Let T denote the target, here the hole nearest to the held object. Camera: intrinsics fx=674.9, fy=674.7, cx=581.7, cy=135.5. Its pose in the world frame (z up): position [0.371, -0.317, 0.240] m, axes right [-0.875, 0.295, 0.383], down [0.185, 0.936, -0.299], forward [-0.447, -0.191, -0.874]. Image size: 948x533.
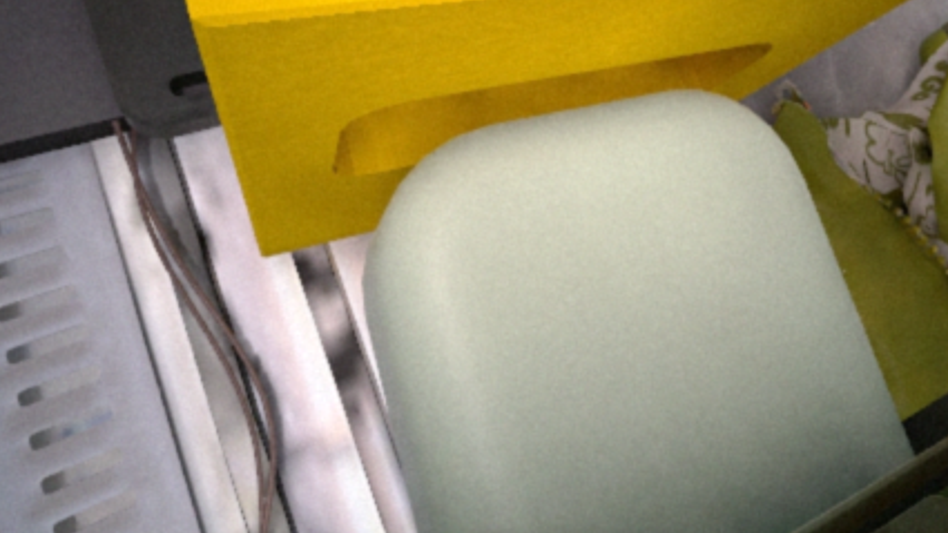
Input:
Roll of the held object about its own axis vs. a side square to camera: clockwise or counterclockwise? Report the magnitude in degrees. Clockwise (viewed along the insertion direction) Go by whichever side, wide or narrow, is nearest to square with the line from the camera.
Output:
25° clockwise

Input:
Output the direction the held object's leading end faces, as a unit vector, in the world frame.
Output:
[0.00, -1.00, -0.03]

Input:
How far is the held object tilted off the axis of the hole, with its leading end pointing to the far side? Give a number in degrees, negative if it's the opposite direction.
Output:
1

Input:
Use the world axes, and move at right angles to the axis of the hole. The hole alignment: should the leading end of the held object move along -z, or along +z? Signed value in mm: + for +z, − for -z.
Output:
4.7

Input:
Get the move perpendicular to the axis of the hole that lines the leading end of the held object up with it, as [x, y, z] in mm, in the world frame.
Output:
[0.2, 0.0, 4.7]

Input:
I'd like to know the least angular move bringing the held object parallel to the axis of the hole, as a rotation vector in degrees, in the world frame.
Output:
[-1, 0, 0]

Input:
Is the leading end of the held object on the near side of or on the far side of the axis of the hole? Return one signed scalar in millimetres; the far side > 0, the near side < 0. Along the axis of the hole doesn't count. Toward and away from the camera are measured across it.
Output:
4.3

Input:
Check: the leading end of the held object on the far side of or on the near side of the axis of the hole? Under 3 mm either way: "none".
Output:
Far side

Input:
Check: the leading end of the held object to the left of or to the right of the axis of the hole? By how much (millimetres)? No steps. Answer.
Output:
1.9 mm left

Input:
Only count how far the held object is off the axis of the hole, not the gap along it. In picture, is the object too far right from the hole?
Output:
No
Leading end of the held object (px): (557, 128)
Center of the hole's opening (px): (561, 109)
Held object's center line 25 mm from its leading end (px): (596, 249)
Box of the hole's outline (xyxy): [329, 37, 793, 182]
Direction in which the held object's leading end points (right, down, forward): [-0.30, -0.93, 0.21]
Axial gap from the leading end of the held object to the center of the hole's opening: 2.3 mm
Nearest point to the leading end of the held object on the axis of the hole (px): (565, 120)
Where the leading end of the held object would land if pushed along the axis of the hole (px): (554, 117)
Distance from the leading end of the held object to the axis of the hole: 4.7 mm
